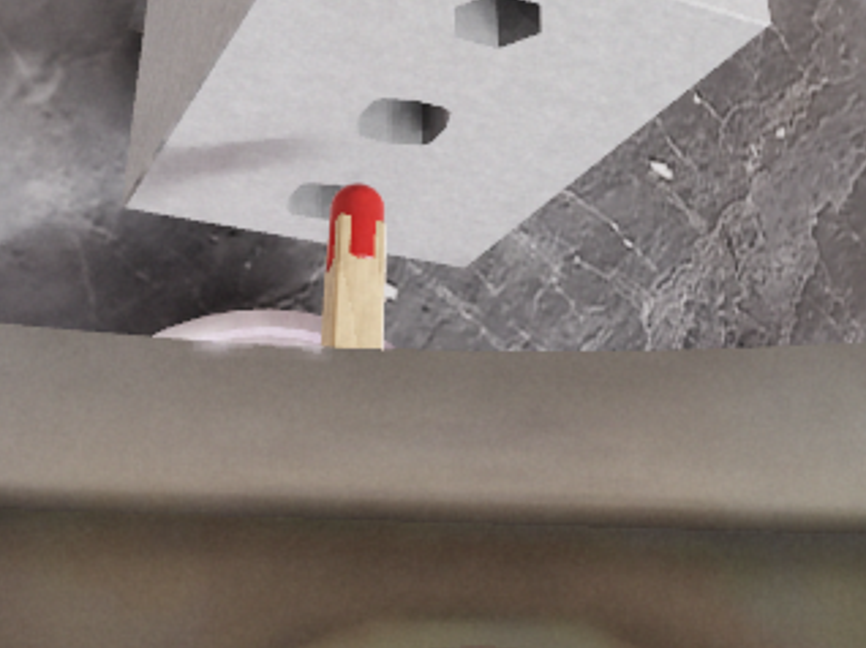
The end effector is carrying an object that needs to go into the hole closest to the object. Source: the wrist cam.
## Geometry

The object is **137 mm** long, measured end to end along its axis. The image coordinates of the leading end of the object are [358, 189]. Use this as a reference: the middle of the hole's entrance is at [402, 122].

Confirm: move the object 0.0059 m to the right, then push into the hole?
No. Tilt the object's rear end 14 deg away from the viewer, pivoting on its leading end. Then make that move, and guide it straight in.
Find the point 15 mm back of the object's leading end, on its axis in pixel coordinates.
[354, 280]
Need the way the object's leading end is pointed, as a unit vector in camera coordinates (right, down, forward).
[-0.04, -0.71, 0.71]
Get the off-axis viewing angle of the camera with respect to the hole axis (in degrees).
60
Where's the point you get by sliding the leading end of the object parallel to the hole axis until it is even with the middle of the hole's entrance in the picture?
[360, 120]
